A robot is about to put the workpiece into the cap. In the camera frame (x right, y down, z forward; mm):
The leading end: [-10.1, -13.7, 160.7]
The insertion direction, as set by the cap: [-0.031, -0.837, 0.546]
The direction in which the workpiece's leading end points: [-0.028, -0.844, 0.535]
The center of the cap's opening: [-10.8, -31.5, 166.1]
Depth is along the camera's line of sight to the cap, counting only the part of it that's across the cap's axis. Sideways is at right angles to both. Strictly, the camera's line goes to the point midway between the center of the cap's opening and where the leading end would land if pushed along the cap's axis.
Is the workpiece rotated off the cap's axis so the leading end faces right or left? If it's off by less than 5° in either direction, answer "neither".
neither
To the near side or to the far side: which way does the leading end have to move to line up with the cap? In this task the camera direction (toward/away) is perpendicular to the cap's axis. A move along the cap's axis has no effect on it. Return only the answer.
Near side
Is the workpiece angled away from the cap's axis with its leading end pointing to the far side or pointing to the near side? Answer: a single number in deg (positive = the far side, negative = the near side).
-1
